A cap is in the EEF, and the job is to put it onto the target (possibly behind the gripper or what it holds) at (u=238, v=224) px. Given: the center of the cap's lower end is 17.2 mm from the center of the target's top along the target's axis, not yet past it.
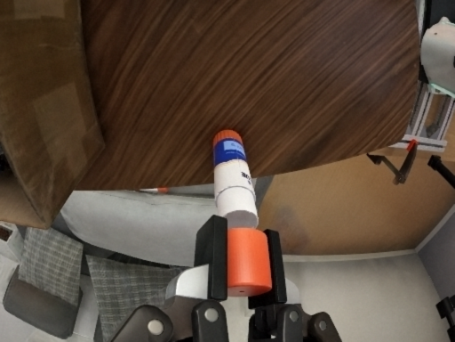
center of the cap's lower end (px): (239, 240)
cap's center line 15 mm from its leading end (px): (241, 269)
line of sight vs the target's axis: 49°
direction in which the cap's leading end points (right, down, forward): [-0.02, -0.72, 0.69]
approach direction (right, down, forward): [-0.06, -0.58, 0.82]
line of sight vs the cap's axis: 65°
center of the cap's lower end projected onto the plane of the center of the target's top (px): (236, 215)

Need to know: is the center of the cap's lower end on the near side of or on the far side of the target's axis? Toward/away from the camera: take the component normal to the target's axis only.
near side

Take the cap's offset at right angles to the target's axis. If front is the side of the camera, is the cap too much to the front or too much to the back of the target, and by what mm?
Too much to the front, 7.7 mm.

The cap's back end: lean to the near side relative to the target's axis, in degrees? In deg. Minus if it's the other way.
-11

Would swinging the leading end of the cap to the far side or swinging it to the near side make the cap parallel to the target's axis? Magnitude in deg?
11° to the far side

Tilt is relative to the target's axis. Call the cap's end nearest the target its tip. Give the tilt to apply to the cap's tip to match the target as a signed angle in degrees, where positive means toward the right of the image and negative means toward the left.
-4°

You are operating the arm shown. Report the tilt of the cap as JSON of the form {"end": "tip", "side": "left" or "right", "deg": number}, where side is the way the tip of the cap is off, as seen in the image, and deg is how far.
{"end": "tip", "side": "right", "deg": 4}
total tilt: 12°
